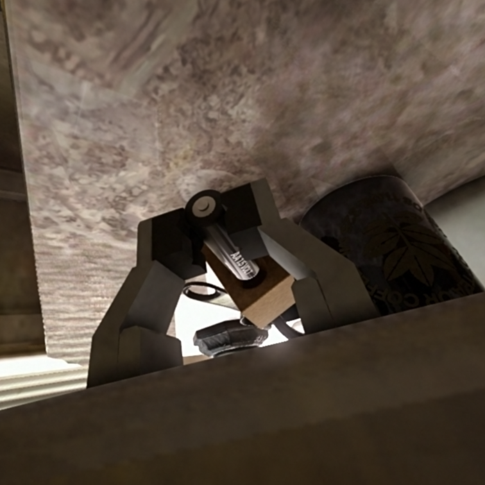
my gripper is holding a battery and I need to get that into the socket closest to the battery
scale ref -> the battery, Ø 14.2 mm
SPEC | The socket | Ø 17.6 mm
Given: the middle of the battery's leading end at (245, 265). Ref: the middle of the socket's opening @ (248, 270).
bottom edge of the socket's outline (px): (249, 288)
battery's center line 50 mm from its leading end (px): (202, 205)
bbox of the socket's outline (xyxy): [231, 253, 267, 288]
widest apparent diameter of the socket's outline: 37 px
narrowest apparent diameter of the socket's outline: 34 px
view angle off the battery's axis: 27°
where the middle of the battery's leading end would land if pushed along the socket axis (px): (247, 267)
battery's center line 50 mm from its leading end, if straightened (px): (204, 204)
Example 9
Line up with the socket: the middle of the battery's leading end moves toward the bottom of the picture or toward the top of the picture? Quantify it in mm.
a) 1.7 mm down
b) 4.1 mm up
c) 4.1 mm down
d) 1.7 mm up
a
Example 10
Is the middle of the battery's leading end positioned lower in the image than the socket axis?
no
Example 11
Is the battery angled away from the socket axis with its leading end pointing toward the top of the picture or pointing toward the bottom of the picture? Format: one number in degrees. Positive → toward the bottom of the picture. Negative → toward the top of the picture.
0
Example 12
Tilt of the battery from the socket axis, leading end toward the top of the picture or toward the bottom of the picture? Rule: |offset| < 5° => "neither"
neither
